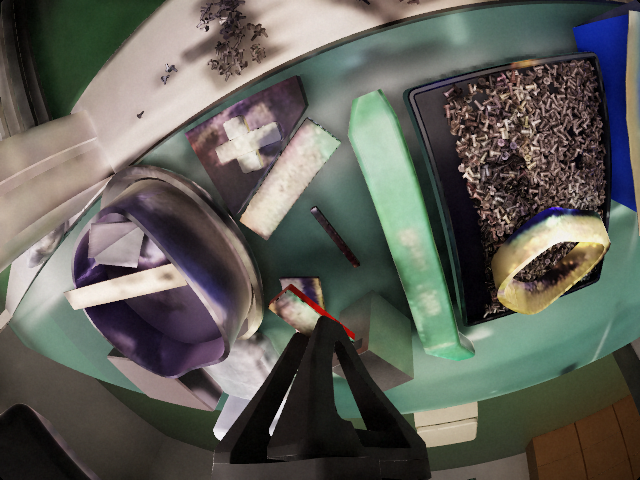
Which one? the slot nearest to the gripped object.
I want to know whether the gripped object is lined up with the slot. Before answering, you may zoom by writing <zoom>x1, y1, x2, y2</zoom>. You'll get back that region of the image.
<zoom>230, 270, 390, 430</zoom>
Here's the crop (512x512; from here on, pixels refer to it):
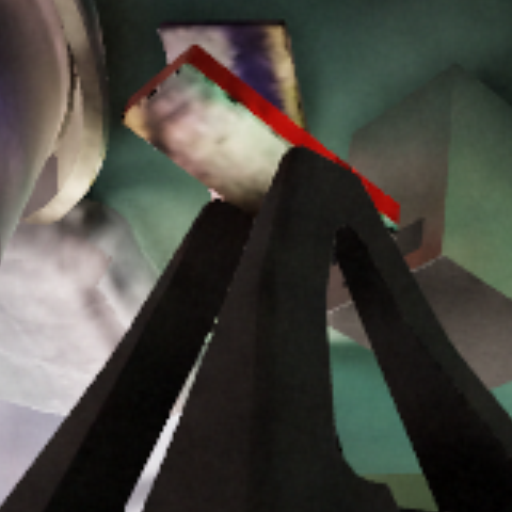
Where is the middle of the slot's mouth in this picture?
[382, 253]
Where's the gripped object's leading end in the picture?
[362, 239]
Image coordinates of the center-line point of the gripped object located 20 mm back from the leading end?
[279, 178]
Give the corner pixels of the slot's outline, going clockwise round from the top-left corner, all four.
[347, 258], [424, 216], [421, 247], [342, 288]
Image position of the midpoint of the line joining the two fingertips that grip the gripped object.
[280, 187]
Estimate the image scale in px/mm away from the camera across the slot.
2.8
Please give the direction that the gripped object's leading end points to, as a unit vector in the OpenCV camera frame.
[0.73, 0.65, 0.21]
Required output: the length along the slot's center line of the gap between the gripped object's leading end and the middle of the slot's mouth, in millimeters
4.1 mm
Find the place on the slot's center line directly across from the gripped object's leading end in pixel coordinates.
[366, 242]
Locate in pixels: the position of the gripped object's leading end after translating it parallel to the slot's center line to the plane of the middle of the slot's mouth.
[379, 250]
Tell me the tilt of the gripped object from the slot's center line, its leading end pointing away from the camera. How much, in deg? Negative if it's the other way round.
+1
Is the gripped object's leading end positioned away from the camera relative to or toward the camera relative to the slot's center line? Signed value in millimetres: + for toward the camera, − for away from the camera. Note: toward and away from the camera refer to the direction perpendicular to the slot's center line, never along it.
-1.7
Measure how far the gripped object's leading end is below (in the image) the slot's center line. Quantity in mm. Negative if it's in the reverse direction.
-0.1
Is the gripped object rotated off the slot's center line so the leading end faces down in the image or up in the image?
down
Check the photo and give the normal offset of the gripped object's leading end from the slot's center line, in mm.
1.7 mm
